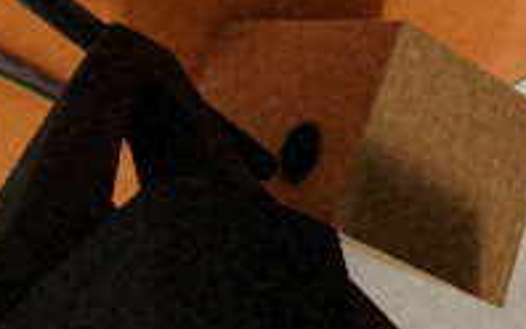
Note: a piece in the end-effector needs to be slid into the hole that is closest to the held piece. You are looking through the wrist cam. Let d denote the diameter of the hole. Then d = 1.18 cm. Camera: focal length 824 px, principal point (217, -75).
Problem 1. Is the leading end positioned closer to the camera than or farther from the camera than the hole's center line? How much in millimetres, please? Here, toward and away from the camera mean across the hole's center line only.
Closer, 1.6 mm
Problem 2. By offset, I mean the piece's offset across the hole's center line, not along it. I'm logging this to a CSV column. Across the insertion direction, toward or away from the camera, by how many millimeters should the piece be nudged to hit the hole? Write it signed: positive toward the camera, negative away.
-1.6
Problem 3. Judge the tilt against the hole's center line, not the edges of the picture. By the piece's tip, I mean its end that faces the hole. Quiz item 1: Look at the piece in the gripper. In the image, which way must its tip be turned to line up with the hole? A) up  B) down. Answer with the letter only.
A
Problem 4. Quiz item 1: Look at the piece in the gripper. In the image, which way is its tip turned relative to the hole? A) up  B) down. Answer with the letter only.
B
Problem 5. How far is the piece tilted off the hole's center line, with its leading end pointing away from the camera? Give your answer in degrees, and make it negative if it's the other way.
-11
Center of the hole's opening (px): (299, 152)
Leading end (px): (272, 172)
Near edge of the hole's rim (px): (315, 160)
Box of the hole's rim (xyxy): [279, 124, 319, 181]
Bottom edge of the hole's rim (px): (286, 180)
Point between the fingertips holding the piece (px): (133, 51)
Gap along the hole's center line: 4.8 mm
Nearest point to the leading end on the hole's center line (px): (281, 143)
